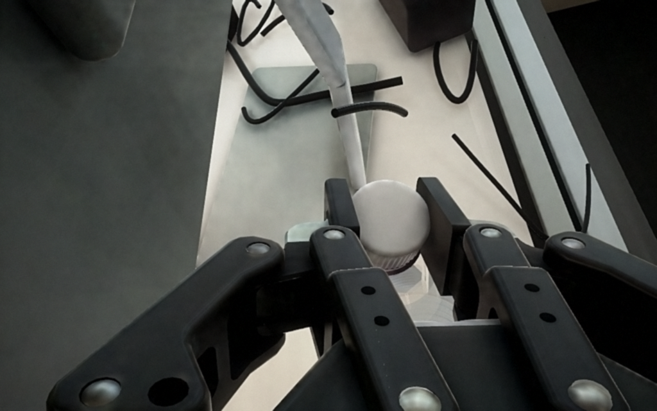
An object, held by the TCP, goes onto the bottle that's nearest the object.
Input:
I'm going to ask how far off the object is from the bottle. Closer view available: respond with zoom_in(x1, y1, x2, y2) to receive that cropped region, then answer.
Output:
zoom_in(320, 160, 490, 330)
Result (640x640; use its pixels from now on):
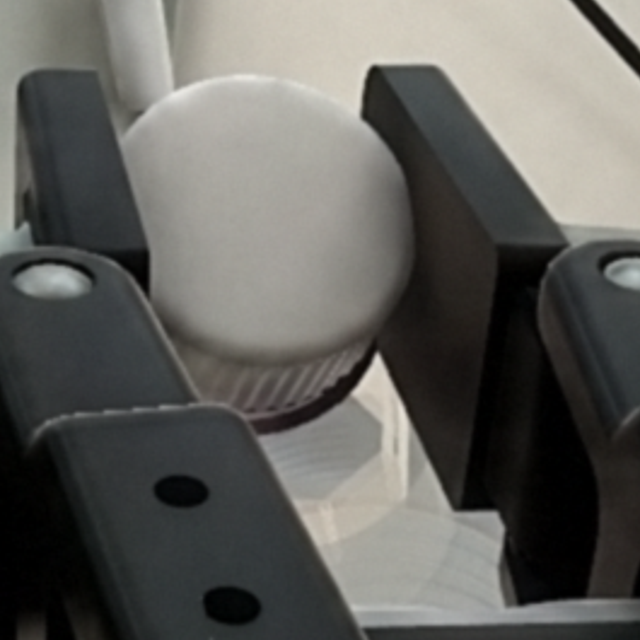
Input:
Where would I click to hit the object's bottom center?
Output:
(226, 290)
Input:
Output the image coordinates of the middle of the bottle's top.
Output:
(288, 411)
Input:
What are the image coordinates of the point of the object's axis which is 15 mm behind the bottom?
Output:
(258, 218)
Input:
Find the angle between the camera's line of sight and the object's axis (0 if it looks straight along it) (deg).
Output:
25 degrees
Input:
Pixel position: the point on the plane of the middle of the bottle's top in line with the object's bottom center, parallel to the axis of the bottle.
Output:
(253, 380)
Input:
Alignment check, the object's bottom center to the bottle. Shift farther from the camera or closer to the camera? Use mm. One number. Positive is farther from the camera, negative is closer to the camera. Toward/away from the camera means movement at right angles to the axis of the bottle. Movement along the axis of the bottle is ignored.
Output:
-4.1
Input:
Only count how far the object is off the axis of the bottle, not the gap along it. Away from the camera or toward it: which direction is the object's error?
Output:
Away from the camera.
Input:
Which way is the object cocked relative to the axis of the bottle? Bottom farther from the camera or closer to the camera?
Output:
farther
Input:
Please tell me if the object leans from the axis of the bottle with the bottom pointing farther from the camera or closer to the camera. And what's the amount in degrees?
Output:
farther, 9 degrees
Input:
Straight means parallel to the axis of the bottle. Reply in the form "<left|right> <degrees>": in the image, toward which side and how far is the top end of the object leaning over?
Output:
right 16
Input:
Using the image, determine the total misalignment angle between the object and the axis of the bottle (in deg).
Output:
18 degrees
